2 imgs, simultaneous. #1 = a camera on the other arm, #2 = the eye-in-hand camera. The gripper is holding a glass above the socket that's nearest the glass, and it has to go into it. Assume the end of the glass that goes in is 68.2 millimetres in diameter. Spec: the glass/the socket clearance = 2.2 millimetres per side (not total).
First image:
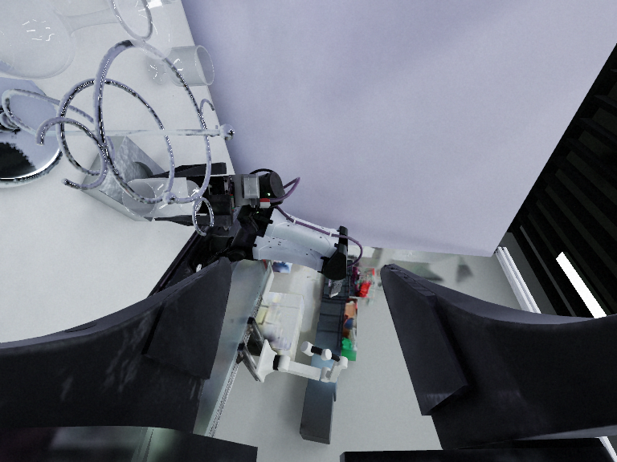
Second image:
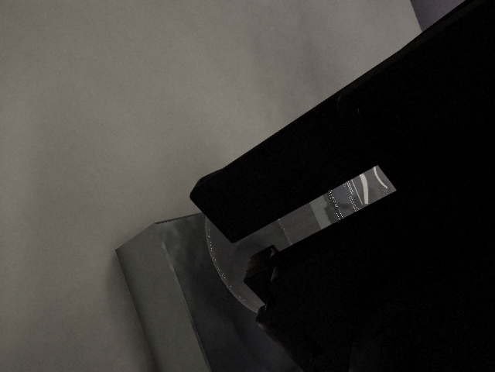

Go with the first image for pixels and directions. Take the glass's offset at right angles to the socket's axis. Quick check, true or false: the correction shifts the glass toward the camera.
False
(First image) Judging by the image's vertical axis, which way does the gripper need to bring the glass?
Up
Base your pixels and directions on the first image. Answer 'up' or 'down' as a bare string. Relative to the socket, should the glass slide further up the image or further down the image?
up
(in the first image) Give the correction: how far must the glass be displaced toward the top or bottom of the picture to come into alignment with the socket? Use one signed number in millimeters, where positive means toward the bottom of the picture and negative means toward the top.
-29.2 mm
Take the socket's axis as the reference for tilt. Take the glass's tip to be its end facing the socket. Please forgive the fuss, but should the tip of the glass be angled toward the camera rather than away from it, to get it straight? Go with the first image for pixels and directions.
Yes
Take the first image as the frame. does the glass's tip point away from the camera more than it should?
yes
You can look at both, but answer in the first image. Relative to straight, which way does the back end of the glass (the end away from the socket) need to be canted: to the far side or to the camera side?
Far side
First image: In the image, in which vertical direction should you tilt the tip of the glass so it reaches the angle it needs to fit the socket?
Up
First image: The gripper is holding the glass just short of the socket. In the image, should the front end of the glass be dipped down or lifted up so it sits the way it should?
up
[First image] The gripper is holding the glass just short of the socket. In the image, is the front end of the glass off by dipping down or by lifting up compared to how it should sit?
down
